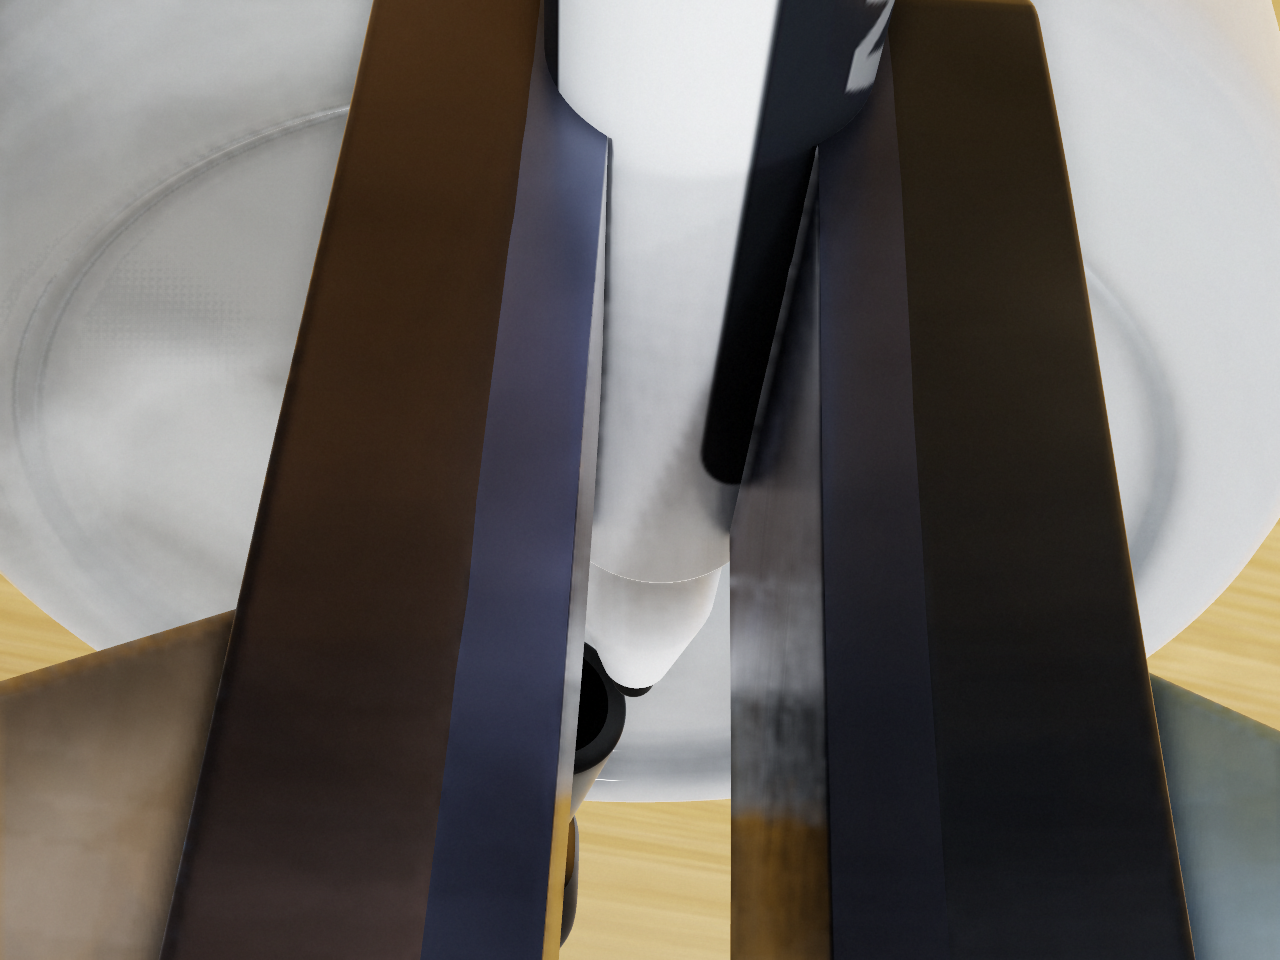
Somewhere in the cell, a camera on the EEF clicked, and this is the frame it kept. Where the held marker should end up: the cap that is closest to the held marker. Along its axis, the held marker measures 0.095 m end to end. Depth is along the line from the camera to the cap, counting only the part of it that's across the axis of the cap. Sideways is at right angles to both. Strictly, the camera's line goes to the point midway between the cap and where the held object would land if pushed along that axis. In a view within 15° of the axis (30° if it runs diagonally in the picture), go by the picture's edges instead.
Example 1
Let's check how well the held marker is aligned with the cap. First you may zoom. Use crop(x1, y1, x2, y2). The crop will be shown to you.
crop(370, 340, 960, 930)
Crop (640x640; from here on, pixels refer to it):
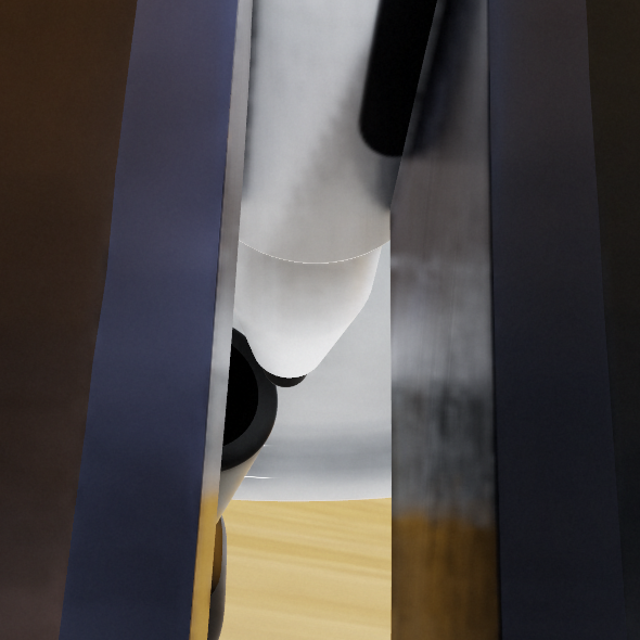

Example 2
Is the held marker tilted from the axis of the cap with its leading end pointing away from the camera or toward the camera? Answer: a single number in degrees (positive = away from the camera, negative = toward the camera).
8

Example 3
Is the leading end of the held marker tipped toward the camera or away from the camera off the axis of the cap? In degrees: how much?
away, 8°

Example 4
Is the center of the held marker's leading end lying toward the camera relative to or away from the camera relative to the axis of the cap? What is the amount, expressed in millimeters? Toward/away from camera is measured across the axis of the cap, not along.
toward, 0.3 mm

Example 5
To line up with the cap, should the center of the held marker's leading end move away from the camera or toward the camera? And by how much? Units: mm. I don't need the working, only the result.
away, 0.3 mm

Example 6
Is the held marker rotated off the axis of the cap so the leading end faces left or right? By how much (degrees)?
right, 10°

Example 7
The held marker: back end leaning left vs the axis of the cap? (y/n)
yes
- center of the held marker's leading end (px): x=284, y=379
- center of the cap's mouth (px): x=193, y=388
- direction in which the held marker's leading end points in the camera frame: [-0.06, 0.54, 0.84]
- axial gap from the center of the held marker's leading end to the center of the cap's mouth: 5.8 mm
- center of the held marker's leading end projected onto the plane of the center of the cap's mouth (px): x=255, y=428
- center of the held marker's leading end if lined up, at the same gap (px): x=218, y=337
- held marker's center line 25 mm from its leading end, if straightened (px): x=452, y=90
